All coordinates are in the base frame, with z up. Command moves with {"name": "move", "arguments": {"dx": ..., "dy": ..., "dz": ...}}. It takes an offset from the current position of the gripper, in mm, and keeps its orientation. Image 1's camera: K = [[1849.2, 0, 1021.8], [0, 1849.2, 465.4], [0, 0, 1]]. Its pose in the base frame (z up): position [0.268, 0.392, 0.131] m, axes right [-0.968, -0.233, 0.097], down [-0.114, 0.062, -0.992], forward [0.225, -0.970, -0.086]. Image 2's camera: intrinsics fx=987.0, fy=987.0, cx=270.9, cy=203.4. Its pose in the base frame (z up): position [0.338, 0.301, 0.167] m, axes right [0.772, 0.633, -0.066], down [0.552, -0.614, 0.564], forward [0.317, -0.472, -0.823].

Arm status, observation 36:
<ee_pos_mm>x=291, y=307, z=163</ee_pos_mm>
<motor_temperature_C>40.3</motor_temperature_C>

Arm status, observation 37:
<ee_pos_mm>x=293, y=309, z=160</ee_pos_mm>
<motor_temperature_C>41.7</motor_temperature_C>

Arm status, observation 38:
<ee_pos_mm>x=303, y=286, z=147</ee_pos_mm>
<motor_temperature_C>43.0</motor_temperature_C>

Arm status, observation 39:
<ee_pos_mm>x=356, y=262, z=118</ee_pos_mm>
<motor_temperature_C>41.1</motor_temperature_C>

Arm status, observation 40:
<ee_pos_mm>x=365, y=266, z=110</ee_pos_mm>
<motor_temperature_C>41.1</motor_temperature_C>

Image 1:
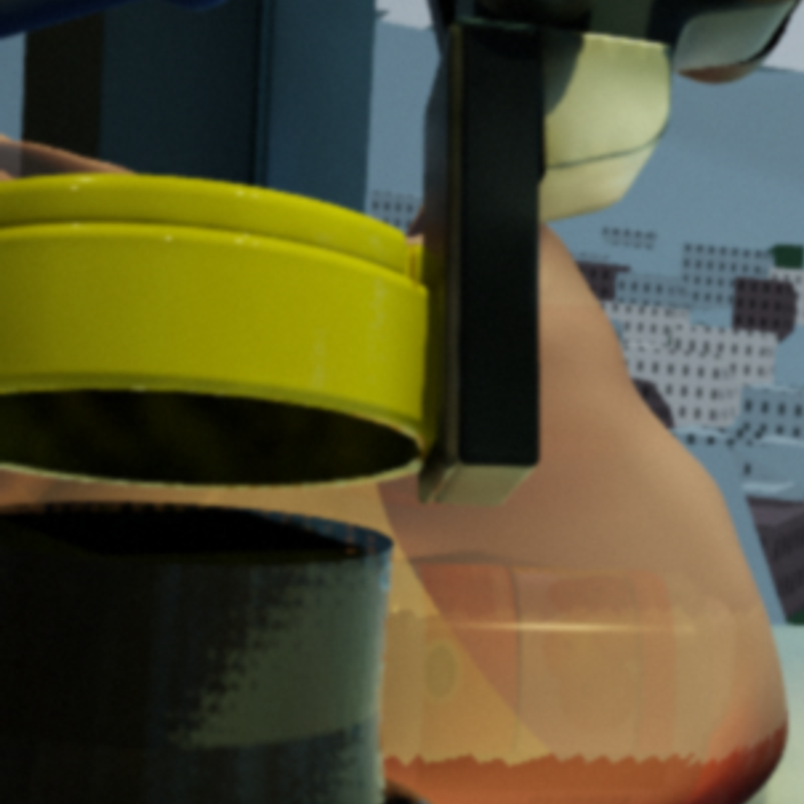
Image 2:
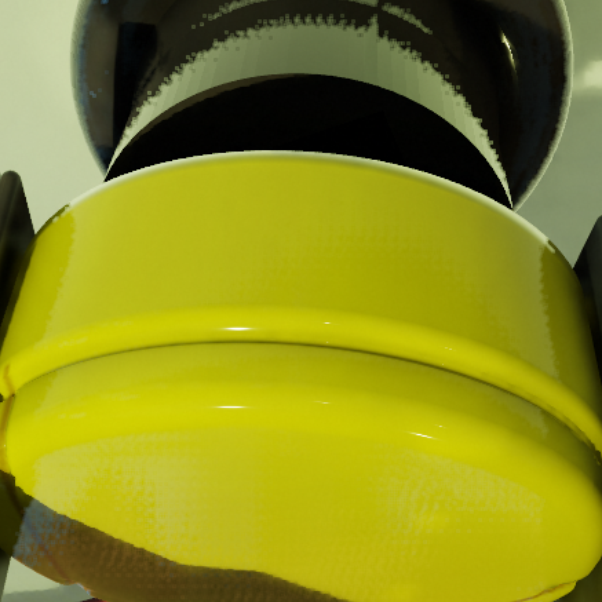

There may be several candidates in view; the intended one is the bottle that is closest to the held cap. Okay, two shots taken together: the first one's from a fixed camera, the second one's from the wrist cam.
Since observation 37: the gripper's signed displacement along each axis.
x=72, y=-43, z=-50
